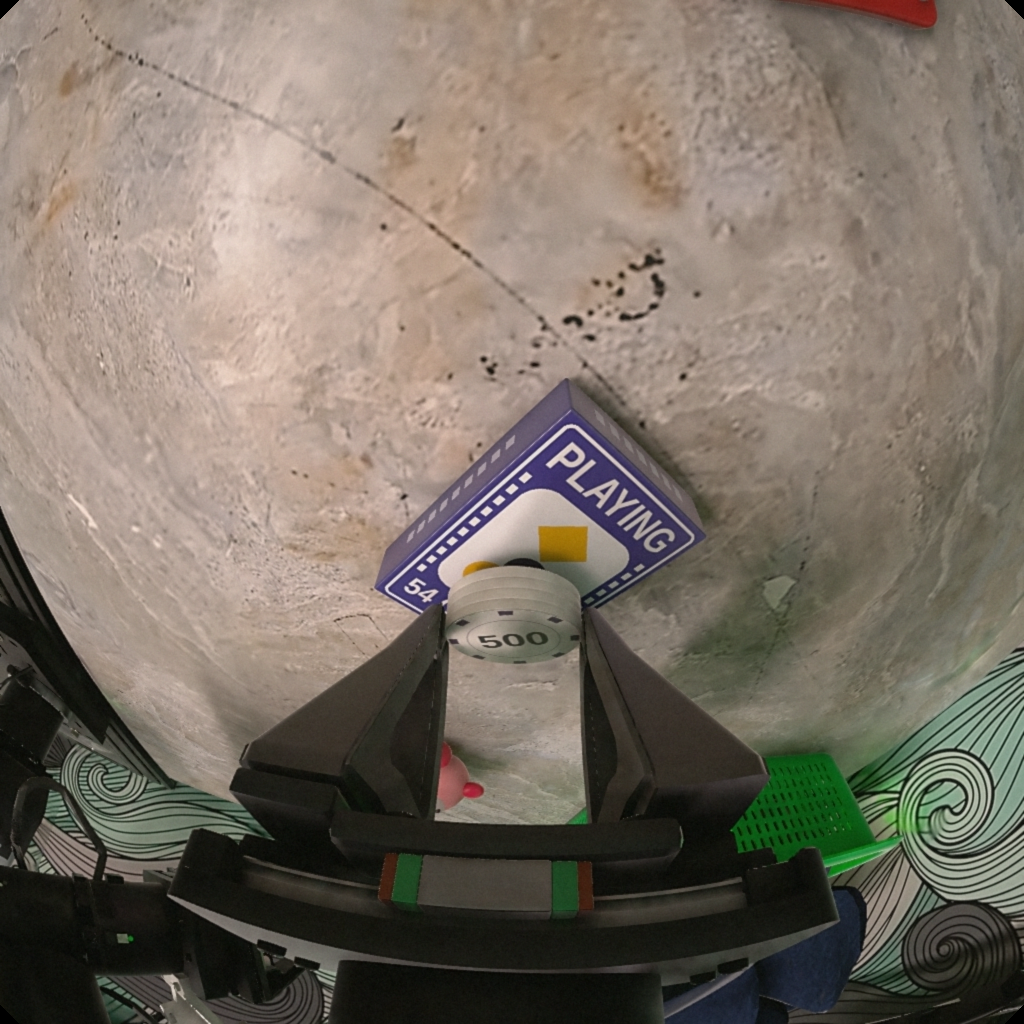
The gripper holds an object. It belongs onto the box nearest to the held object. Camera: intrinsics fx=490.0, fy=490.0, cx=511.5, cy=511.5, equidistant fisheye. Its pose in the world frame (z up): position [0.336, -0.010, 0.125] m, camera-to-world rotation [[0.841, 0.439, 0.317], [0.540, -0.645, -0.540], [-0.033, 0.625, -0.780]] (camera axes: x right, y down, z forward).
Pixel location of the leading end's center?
(514, 600)

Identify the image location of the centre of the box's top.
(532, 567)

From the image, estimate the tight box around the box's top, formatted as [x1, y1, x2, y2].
[372, 406, 708, 664]

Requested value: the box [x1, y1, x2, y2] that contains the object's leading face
[448, 565, 580, 628]

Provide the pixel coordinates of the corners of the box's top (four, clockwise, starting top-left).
(372, 588), (572, 406), (708, 538), (506, 664)

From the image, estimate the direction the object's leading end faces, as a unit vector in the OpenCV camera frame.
[0.02, -0.78, 0.62]

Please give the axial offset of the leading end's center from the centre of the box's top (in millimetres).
7.3

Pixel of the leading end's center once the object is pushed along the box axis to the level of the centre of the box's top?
(514, 583)

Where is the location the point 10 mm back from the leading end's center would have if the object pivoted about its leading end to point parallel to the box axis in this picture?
(513, 626)

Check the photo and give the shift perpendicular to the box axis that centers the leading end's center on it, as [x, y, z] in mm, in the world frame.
[0.5, 9.0, 0.0]

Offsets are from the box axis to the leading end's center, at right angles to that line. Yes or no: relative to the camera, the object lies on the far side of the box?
Yes

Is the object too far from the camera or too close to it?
Too far from the camera, by 7.3 mm.

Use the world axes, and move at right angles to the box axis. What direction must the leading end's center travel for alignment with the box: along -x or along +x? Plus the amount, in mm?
0.5 mm +x

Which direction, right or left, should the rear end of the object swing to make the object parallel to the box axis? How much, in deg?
0.7° left

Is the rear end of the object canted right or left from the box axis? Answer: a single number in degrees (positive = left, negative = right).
-0.7

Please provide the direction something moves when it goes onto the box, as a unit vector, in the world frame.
[0.00, 0.00, -1.00]

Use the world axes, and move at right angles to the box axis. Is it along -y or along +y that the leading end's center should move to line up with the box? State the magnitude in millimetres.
9.0 mm +y

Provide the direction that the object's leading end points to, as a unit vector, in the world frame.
[-0.13, 0.18, -0.98]

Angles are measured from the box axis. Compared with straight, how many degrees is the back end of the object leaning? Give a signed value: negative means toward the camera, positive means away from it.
+12.6°

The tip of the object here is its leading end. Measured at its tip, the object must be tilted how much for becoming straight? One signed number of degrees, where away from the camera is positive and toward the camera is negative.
+12.6°

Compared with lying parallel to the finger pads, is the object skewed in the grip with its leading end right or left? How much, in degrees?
0.1° left
